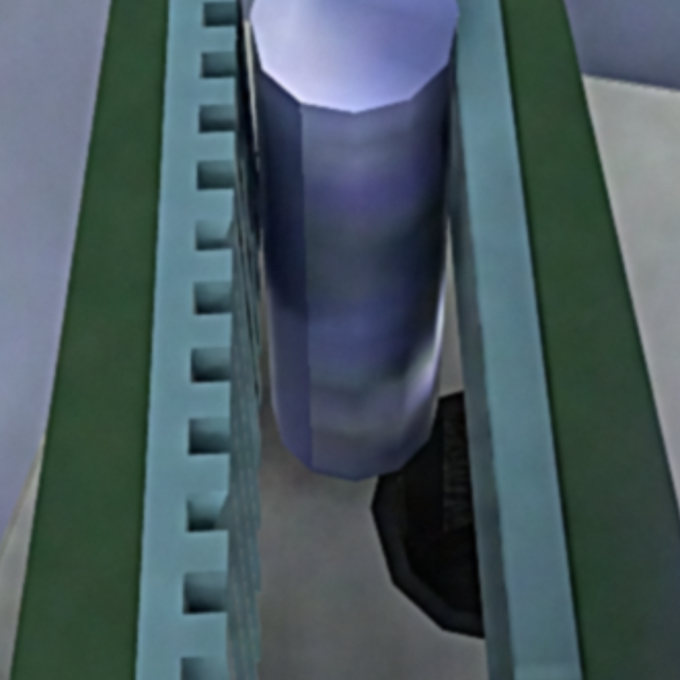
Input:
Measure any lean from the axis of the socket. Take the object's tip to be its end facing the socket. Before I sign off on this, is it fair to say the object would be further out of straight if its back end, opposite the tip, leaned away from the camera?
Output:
No
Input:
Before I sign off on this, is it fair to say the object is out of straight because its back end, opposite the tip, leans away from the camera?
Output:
No
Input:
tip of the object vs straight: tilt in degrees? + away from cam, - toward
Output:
+3°
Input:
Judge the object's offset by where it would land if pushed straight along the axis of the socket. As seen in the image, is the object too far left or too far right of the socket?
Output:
Too far left
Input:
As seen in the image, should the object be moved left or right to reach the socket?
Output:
Right
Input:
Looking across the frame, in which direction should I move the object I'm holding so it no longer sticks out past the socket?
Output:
To the right.
